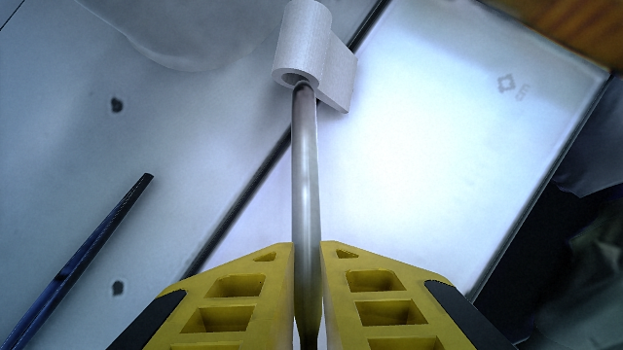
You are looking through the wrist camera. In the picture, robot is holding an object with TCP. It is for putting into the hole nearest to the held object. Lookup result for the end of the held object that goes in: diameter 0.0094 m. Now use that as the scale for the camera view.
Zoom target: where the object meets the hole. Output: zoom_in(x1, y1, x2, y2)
zoom_in(250, 60, 370, 180)
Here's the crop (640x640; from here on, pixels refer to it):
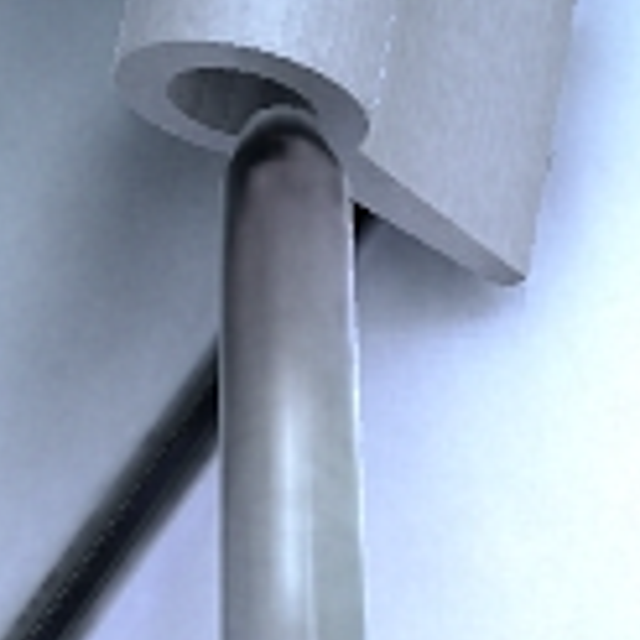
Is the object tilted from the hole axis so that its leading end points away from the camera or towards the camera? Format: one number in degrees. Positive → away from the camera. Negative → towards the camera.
+18.8
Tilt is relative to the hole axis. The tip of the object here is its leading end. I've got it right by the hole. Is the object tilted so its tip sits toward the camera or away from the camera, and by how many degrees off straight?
Tip away from the camera, 18.8°
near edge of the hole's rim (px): (247, 71)
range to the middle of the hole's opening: 13.2 cm
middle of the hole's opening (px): (242, 105)
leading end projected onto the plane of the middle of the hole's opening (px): (287, 114)
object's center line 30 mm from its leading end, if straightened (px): (206, 521)
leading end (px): (283, 133)
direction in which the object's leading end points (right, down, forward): [-0.03, -0.91, 0.42]
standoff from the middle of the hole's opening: 1.5 mm
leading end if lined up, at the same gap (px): (238, 124)
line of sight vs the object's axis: 49.0 degrees
